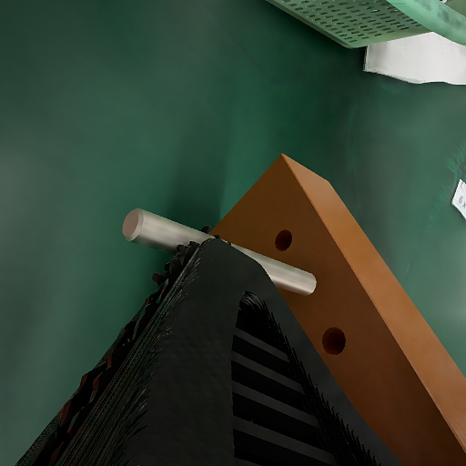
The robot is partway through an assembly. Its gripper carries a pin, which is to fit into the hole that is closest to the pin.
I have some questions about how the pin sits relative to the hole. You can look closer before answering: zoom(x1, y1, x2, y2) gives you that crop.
zoom(220, 230, 410, 420)
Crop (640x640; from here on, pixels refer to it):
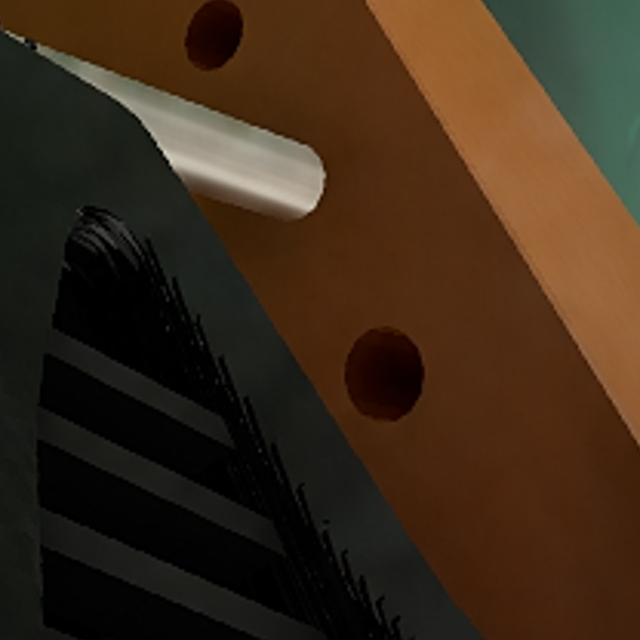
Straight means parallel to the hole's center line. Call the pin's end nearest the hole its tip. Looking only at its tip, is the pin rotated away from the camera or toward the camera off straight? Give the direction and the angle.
Away from the camera, 4°
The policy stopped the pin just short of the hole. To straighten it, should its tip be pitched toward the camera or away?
Its tip should be pitched toward the camera.
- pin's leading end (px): [295, 183]
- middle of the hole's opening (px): [383, 374]
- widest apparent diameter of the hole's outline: 96 px
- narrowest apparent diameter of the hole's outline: 79 px
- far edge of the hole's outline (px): [345, 361]
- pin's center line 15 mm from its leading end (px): [177, 142]
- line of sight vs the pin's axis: 36°
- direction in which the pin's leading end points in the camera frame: [0.69, 0.28, 0.67]
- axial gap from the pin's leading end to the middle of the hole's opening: 17 mm
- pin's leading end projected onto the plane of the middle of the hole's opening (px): [418, 224]
